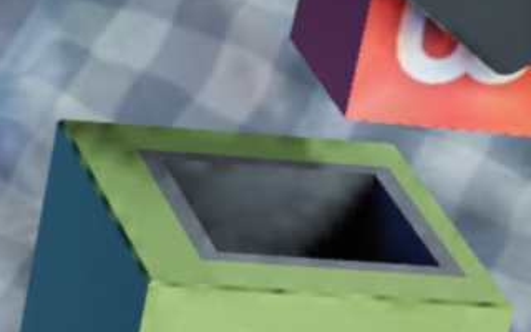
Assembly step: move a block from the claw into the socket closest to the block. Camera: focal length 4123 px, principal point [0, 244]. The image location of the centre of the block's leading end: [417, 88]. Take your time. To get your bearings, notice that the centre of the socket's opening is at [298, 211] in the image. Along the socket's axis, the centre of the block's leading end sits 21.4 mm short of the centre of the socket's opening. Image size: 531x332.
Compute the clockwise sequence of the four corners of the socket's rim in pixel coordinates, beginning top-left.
[161, 158], [374, 173], [440, 266], [217, 251]

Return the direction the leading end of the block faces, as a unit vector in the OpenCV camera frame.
[-0.17, 0.91, 0.38]

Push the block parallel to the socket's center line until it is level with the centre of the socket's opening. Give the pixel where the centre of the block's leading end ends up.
[387, 228]

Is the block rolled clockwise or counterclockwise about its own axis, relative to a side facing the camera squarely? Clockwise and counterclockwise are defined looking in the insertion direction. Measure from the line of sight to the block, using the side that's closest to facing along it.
Counterclockwise

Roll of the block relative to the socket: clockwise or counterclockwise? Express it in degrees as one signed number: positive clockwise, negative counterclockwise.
1

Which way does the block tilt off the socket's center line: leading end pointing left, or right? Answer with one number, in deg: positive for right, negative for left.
-1

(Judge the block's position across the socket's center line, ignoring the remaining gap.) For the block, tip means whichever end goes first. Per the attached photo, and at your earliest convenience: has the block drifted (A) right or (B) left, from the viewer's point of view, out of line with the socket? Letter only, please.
A
